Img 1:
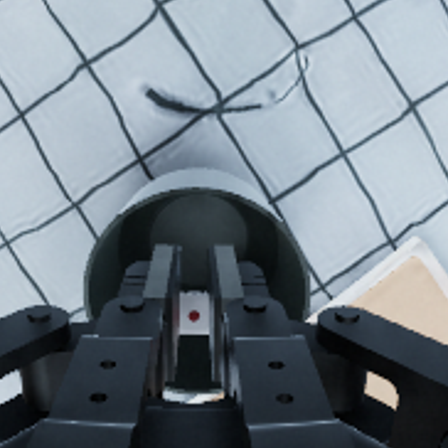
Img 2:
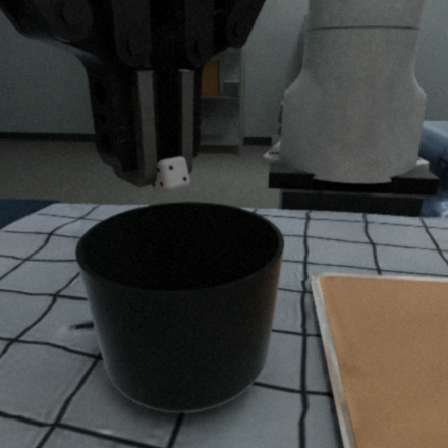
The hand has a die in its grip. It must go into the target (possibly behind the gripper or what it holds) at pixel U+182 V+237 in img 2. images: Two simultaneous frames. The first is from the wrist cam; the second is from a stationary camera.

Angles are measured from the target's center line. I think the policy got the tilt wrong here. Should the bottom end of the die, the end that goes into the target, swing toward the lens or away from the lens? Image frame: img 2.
away
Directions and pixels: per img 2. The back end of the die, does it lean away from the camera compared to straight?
Yes
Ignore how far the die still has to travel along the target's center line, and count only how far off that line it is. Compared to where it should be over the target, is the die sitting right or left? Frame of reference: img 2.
left
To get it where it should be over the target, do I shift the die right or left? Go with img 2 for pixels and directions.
right
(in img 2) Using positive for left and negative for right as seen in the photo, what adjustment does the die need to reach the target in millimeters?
-3.0 mm
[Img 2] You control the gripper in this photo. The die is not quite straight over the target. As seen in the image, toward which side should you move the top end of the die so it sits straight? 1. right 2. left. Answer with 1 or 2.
1
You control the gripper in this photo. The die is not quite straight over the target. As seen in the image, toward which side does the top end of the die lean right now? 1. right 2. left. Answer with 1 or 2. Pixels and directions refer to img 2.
2
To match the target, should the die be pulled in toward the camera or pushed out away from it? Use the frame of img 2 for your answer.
Pulled in
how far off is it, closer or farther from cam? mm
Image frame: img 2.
farther, 3.2 mm
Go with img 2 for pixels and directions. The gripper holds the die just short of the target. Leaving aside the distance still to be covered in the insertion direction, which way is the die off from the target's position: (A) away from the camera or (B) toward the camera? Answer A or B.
A
